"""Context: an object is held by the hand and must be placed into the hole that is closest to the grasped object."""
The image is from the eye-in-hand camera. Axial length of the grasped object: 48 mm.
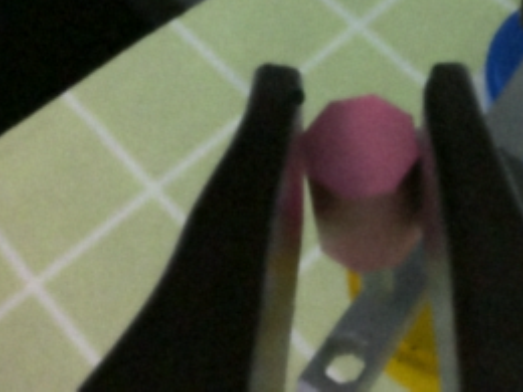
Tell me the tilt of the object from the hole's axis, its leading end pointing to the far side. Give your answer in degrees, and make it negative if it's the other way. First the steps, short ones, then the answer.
Leading end at (378, 298)
30 mm back along its center line: (367, 209)
If it were straight, that would be at (369, 210)
The difference has a component of 0.8 px to the far side
At about 6.43 px/mm, that's 0.8 / 6.43 = 0.1 mm
Its top leans asin(0.1 / 30) = 0° that way
Final answer: 0
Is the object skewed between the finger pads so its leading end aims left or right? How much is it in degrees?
Right, 3°
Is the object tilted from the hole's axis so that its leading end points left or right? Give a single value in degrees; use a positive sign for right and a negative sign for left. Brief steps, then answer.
Leading end at (378, 298)
30 mm back along its center line: (367, 209)
If it were straight, that would be at (369, 210)
The difference has a component of 1.7 px left
At about 7.08 px/mm, that's 1.7 / 7.08 = 0.2 mm
Its top leans asin(0.2 / 30) = 0° that way
Final answer: 0
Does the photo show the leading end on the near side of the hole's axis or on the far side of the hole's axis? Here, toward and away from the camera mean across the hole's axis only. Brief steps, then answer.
Leading end at (378, 298), hole at (343, 359)
Gap along the axis ≈ 1.9 mm
Pushed straight in, it lands at (378, 303)
Its miss has a component of 50.1 px to the far side
Scale that way ≈ 6.13 px/mm
Offset = 50.1 / 6.13 = 8.2 mm
Final answer: Far side
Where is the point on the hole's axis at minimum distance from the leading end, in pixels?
(343, 355)
